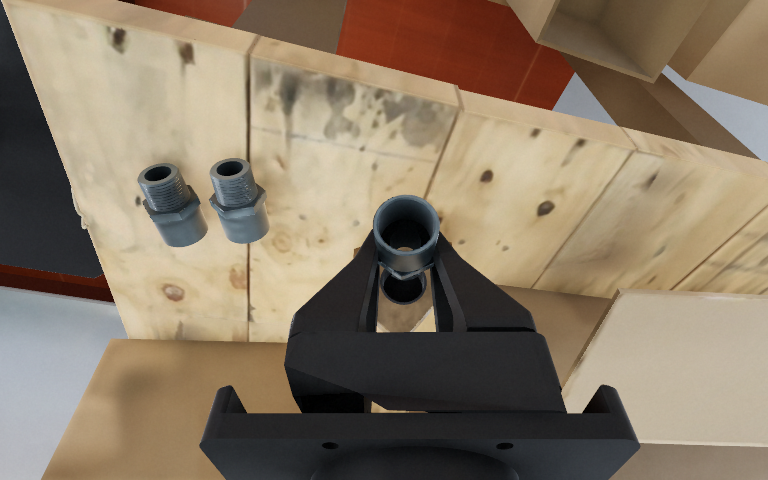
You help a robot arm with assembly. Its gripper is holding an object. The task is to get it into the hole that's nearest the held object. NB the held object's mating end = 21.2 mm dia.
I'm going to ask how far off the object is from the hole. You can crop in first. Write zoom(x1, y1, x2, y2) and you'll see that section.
zoom(320, 210, 460, 350)
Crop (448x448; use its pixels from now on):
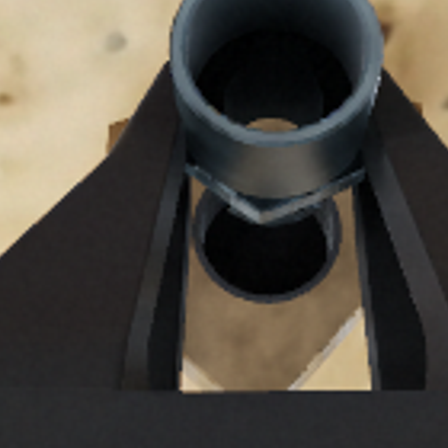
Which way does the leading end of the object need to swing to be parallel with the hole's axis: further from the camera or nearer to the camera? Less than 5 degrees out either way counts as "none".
none
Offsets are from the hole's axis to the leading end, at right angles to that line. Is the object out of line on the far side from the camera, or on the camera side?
On the far side from the camera, 2.7 mm.
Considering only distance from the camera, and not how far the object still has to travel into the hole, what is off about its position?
It is too far from the camera
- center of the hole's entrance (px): (266, 229)
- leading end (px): (271, 160)
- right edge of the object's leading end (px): (340, 165)
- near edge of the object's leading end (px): (266, 226)
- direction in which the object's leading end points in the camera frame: [0.03, 0.37, 0.93]
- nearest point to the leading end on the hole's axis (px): (270, 177)
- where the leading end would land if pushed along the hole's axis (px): (267, 213)
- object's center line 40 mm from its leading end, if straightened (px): (278, 56)
